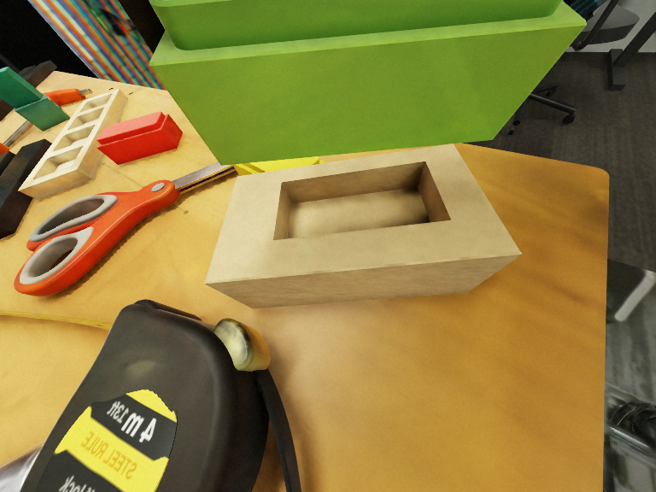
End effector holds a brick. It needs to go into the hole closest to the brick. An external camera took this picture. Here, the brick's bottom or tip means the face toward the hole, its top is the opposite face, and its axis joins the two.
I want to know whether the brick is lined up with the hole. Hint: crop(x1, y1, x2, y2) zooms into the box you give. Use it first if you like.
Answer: crop(220, 0, 620, 400)
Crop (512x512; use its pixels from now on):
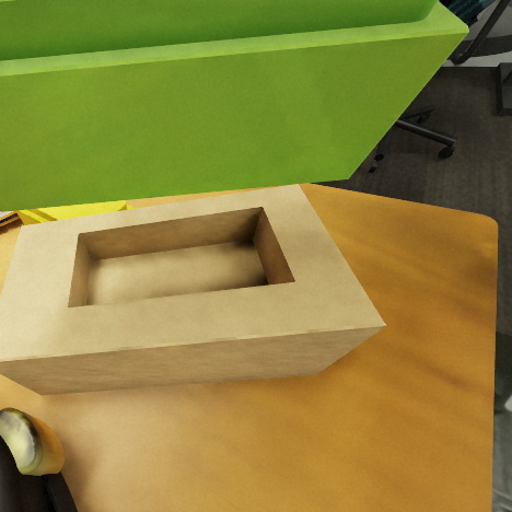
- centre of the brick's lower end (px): (164,139)
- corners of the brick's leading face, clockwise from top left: (18,108), (294,82), (349,180), (0,212)
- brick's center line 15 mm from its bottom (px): (170,38)
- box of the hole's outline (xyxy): [67, 206, 297, 307]
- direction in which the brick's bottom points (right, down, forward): [0.04, 0.38, 0.92]
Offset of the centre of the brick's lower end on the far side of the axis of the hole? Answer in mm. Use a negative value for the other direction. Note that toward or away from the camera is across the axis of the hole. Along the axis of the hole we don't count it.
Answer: -0.4
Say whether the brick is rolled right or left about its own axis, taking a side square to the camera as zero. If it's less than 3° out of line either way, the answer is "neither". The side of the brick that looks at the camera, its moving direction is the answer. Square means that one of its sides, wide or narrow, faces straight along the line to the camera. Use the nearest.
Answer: right
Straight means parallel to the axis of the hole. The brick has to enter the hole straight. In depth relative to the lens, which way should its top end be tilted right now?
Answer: Away from the lens
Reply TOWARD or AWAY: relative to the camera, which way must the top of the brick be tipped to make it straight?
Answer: AWAY
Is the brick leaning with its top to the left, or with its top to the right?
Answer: Top to the right
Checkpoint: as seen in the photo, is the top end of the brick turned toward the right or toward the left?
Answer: right
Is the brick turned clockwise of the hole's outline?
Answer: No.
